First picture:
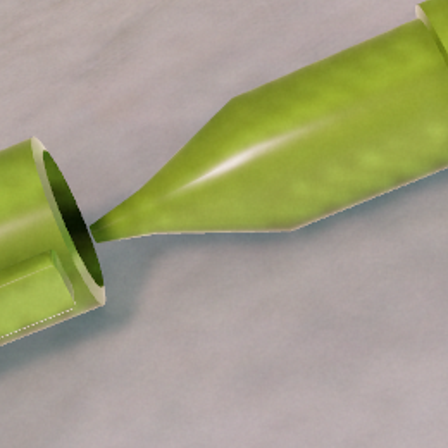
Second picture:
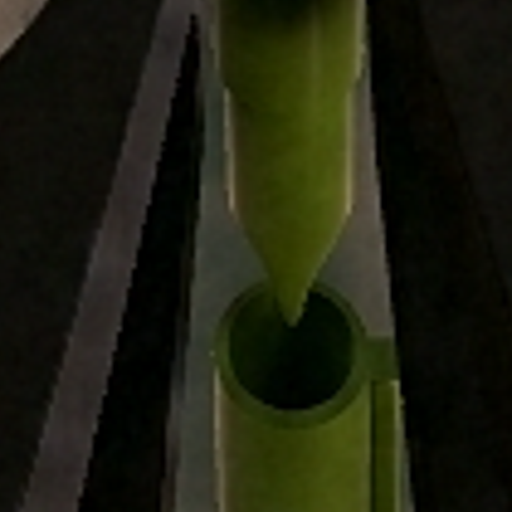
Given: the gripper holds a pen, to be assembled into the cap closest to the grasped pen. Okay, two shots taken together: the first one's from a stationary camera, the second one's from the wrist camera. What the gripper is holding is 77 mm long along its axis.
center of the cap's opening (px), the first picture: (72, 218)
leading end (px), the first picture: (93, 234)
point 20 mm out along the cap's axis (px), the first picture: (300, 124)
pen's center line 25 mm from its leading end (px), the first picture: (379, 115)
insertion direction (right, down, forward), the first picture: [-0.89, 0.38, 0.25]
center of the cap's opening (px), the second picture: (291, 345)
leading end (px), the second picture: (292, 317)
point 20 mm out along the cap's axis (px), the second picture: (288, 177)
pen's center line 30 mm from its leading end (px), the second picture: (288, 64)
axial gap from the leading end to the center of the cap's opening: 0.9 mm
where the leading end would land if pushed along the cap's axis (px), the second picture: (292, 324)
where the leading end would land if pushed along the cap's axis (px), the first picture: (82, 238)
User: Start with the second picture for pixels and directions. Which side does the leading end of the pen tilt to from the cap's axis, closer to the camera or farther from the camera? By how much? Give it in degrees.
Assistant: 0°
